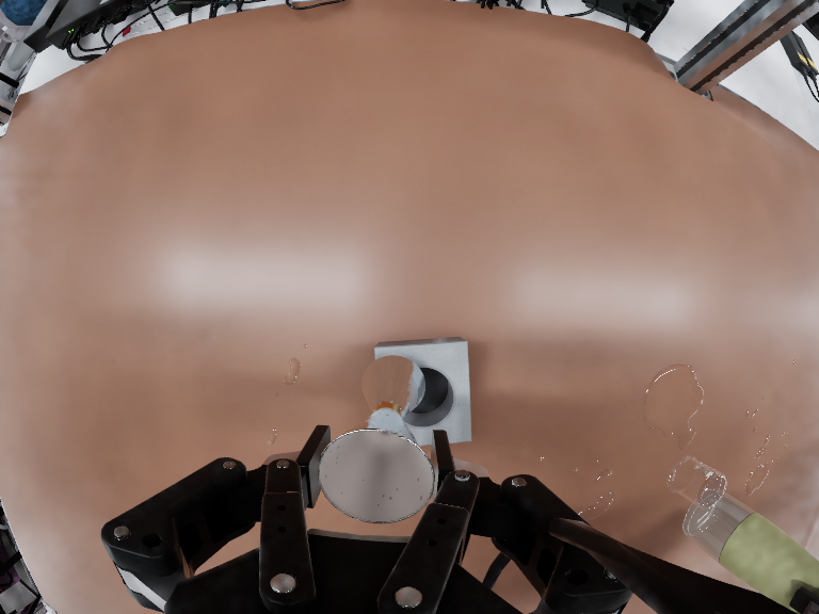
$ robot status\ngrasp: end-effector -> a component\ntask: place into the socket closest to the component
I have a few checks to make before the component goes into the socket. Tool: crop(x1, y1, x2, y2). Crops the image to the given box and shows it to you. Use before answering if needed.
crop(290, 290, 530, 530)
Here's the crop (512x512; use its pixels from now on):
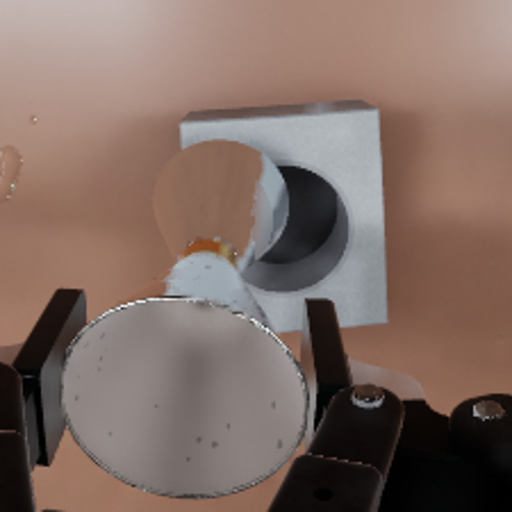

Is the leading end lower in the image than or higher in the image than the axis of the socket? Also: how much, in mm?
Higher, 11.2 mm

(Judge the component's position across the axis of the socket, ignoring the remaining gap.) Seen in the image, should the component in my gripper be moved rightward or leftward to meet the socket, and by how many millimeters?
Rightward, 20.7 mm

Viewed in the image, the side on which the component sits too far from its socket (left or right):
Left

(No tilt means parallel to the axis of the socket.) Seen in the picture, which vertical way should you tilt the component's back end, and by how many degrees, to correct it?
Up, 7.4°

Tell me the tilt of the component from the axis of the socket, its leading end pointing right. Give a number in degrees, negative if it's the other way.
1.3

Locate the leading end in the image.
[220, 204]

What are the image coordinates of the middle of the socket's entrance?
[283, 230]

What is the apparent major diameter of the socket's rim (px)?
133 px

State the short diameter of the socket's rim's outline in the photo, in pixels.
126 px

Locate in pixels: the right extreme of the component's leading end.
[289, 205]

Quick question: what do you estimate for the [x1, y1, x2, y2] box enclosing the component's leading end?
[153, 139, 288, 265]

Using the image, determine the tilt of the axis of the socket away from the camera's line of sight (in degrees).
14.2°

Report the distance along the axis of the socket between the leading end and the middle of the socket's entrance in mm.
Can't tell exactly from nearly end-on: about 1 to 28 mm. A look from the side would settle it.

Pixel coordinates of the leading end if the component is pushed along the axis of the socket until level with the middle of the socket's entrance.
[222, 198]

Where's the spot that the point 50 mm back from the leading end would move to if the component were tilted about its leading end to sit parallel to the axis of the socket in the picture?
[212, 244]
